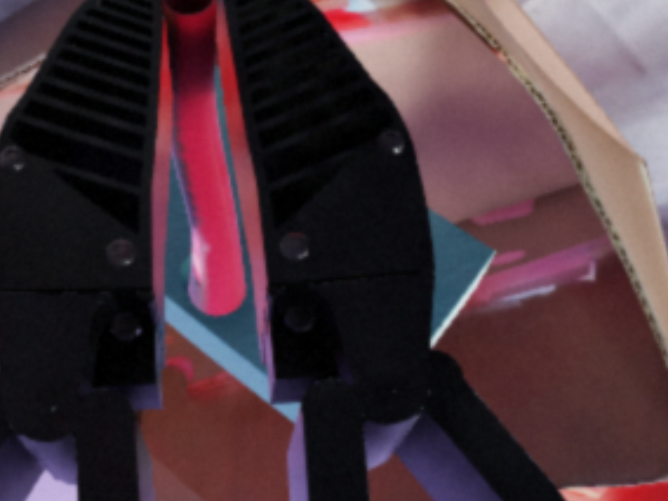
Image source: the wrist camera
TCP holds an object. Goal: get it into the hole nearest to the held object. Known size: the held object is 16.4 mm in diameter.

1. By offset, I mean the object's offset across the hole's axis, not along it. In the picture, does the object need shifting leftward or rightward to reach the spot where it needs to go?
It needs shifting leftward.

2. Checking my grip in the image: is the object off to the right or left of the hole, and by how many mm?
Right, 1 mm

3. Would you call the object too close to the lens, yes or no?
Yes
